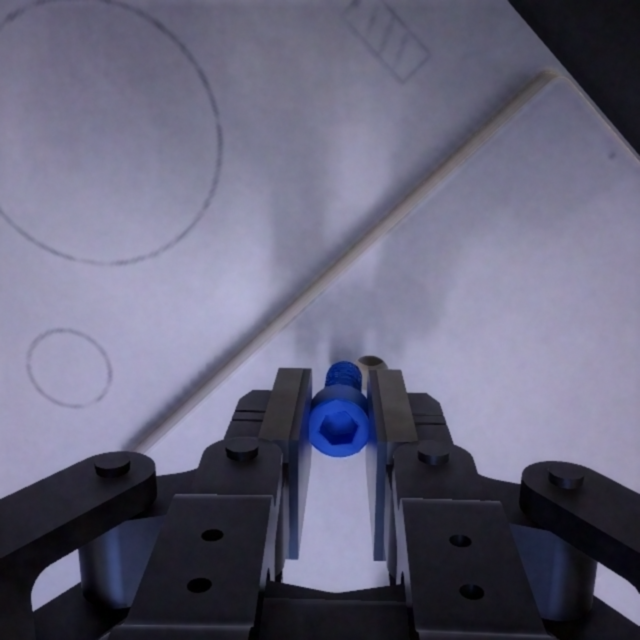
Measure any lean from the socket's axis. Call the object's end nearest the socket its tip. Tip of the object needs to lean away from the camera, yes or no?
No
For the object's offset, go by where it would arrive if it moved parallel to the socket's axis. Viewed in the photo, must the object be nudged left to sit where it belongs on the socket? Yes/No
No
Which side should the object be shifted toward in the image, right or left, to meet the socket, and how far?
Right, 5.9 mm
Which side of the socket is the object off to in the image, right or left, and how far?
Left, 5.9 mm
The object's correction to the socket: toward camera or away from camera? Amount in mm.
Away from camera, 0.6 mm.
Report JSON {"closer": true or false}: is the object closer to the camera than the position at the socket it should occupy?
{"closer": true}
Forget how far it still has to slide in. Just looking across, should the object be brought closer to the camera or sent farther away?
farther away
